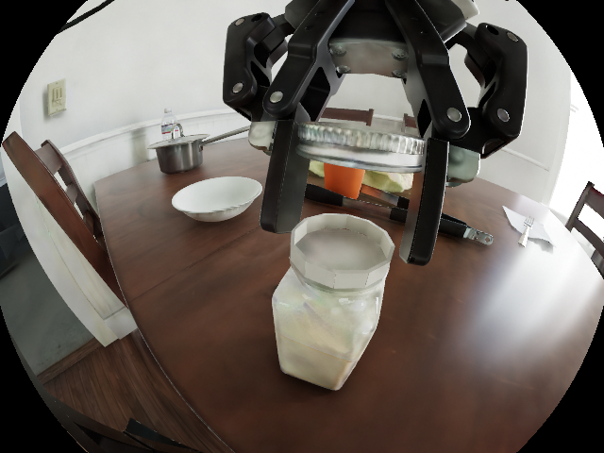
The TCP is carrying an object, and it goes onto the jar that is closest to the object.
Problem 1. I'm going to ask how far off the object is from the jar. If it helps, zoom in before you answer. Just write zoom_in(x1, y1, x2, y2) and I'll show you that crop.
zoom_in(190, 60, 470, 340)
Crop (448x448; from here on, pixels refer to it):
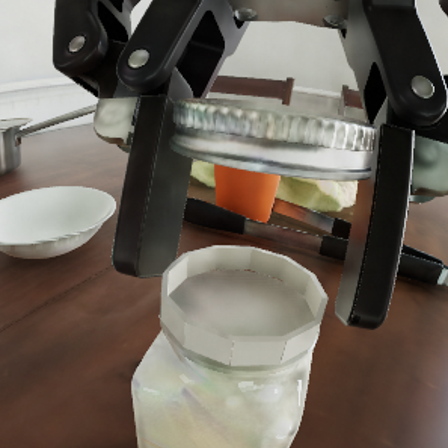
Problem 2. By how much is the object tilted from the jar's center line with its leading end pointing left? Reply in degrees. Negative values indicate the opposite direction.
+0.6
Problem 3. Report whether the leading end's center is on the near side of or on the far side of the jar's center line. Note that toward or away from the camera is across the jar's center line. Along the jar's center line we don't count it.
Far side
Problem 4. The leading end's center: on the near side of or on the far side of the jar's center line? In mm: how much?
9.4 mm to the far side
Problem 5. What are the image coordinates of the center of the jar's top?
[245, 284]
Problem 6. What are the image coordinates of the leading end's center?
[272, 152]
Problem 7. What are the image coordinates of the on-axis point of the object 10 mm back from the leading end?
[277, 107]
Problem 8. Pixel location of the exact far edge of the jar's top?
[252, 246]
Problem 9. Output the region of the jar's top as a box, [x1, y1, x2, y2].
[161, 245, 327, 341]
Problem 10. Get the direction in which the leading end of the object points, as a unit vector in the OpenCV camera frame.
[-0.04, 0.86, 0.50]
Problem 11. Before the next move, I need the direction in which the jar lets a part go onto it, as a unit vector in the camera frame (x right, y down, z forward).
[-0.03, 0.86, 0.51]
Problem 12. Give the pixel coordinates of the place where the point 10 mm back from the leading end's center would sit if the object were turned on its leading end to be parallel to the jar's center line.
[276, 107]
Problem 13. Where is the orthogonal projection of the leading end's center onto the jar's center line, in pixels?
[261, 160]
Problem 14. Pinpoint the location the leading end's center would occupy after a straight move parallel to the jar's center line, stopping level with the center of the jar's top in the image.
[257, 265]
